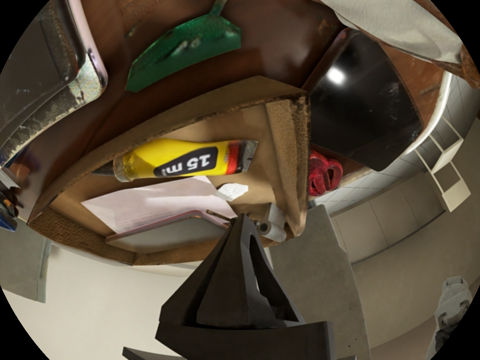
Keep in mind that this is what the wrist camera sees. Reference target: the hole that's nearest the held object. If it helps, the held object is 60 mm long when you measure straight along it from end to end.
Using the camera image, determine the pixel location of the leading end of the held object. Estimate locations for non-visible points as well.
(255, 223)
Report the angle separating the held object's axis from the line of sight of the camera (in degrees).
25°
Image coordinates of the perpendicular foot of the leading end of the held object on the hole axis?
(253, 222)
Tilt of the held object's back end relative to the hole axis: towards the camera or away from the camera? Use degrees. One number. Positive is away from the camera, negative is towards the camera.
-8
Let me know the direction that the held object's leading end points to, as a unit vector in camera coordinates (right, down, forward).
[0.49, 0.27, 0.83]
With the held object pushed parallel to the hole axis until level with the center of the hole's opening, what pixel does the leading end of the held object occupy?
(265, 228)
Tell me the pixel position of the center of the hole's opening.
(263, 227)
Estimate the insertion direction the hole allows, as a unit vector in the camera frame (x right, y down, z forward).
[0.53, 0.43, 0.73]
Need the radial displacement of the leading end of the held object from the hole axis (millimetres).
2.2 mm
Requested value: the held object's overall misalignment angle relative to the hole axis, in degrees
11°
